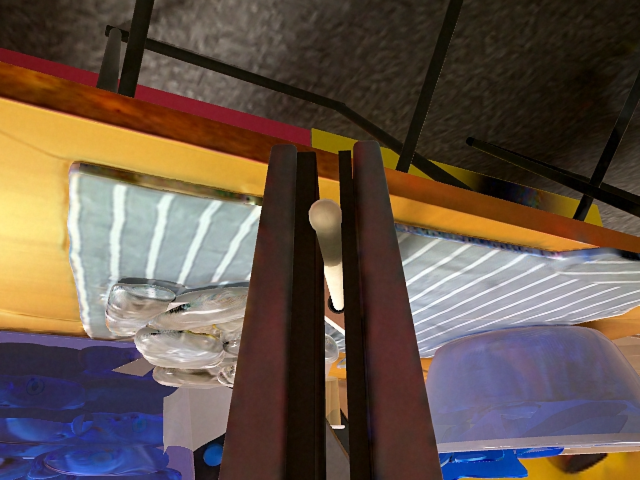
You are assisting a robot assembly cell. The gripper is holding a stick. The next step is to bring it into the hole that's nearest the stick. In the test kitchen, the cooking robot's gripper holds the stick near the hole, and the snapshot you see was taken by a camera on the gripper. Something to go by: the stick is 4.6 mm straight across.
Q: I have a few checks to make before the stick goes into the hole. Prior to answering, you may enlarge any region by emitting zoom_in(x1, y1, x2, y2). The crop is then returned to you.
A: zoom_in(280, 230, 380, 330)
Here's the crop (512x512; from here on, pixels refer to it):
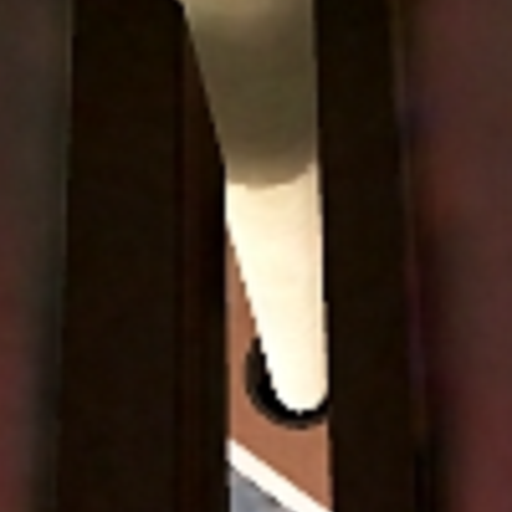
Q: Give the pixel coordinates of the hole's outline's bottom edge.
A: (299, 421)
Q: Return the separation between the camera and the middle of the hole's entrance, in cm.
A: 24.3 cm
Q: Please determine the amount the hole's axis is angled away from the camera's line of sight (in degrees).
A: 5
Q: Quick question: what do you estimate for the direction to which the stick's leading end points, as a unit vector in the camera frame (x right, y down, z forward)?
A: [0.05, 0.20, 0.98]
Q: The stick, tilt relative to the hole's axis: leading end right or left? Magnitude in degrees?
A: 1 degree right
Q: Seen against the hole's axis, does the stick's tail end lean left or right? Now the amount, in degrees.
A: 1 degree left
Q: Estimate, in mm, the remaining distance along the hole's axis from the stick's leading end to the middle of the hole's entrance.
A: Can't tell exactly from nearly end-on: roughly 0 to 16 mm. A look from the side would help.
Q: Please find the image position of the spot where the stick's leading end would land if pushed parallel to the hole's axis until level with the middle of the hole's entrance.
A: (300, 389)
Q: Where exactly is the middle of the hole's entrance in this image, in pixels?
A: (299, 372)
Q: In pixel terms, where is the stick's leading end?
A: (300, 385)
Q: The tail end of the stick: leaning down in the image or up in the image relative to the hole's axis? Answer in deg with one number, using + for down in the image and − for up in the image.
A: 1
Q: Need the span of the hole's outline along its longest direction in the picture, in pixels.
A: 98
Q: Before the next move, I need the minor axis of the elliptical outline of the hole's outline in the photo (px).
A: 95
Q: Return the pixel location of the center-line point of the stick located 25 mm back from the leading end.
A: (297, 362)
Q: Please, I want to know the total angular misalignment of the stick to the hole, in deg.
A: 2
